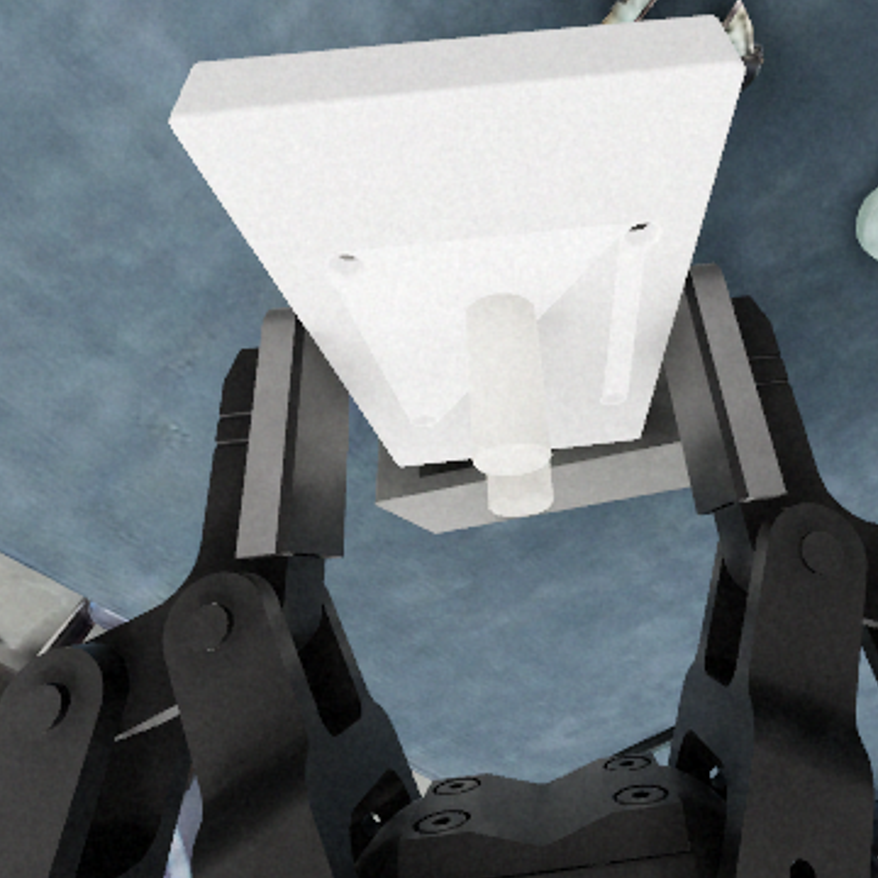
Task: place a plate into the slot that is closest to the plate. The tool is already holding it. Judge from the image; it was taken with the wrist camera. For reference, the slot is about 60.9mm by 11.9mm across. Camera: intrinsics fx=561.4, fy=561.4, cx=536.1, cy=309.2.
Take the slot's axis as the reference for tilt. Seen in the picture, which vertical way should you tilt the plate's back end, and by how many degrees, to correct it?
Down, 2°
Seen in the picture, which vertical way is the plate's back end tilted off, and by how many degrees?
Up, 2°
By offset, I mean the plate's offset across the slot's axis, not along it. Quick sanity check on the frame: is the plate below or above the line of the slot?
Below
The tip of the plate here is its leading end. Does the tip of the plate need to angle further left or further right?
Further right
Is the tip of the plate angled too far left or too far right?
Too far left
